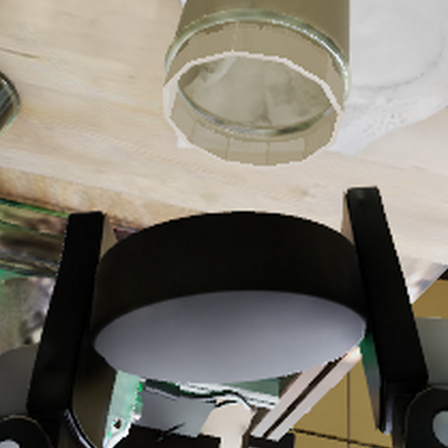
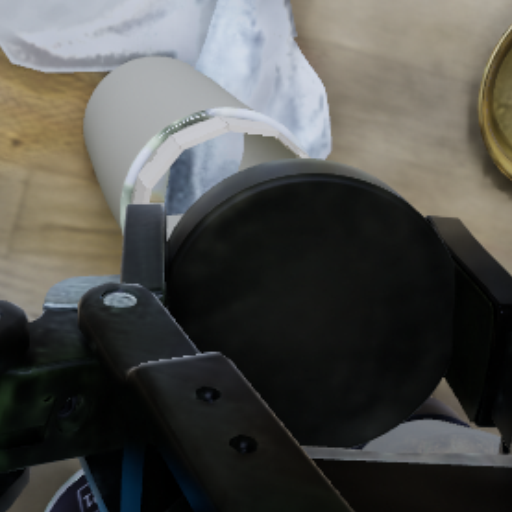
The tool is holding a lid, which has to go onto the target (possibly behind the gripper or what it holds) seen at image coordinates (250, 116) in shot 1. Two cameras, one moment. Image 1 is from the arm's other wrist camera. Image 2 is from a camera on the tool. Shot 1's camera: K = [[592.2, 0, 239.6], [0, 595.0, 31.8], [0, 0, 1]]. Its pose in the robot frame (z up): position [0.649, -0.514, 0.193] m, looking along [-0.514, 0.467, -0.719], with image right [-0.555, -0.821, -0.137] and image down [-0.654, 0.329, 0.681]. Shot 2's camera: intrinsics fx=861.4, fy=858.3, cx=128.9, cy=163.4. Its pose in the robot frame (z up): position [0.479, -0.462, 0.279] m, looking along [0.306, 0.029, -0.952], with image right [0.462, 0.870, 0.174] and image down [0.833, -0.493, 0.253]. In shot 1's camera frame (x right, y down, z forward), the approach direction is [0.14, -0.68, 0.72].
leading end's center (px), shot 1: [228, 272]
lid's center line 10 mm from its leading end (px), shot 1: [230, 325]
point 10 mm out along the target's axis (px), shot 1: [245, 149]
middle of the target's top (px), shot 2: [235, 222]
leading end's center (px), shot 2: [296, 292]
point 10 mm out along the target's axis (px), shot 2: [249, 236]
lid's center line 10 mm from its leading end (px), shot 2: [306, 313]
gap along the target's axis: 39.3 mm
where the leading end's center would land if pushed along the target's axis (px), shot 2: [233, 223]
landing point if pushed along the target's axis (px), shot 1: [252, 115]
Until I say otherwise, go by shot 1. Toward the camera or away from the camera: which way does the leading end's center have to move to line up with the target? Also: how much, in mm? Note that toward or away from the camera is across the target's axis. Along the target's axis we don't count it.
0.4 mm away
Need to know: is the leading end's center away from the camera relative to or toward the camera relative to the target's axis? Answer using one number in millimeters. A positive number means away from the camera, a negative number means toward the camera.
-0.4
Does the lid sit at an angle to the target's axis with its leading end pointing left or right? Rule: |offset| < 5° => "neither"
left
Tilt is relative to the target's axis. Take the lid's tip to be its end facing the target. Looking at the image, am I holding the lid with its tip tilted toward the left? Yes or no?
Yes
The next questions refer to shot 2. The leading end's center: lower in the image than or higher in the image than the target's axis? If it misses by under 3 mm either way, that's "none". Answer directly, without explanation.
none
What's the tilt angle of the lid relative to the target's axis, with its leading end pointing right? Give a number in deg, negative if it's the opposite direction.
+10.4
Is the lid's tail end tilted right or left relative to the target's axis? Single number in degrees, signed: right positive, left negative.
-10.4
